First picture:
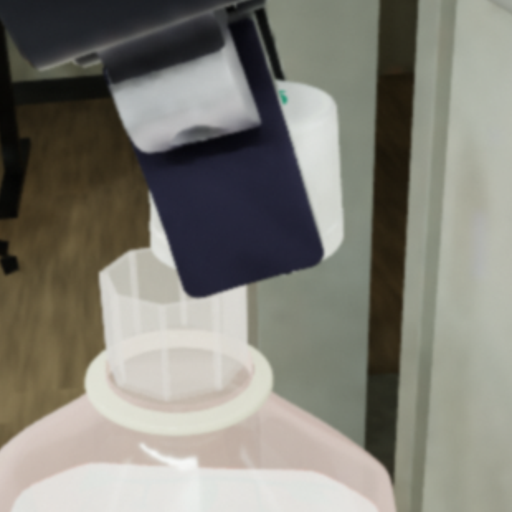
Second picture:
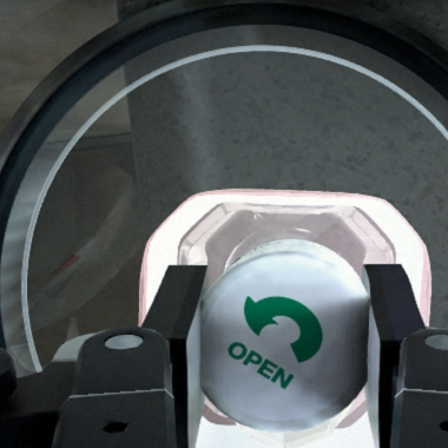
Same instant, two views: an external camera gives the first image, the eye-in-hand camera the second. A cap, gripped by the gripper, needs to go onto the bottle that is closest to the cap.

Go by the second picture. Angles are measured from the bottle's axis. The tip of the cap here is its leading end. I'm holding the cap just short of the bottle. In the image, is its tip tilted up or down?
Up
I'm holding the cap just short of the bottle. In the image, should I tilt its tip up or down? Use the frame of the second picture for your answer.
Down
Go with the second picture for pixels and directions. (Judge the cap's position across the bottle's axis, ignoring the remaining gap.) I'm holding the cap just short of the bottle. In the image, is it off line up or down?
up
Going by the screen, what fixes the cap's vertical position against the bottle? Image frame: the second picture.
Bring it lower
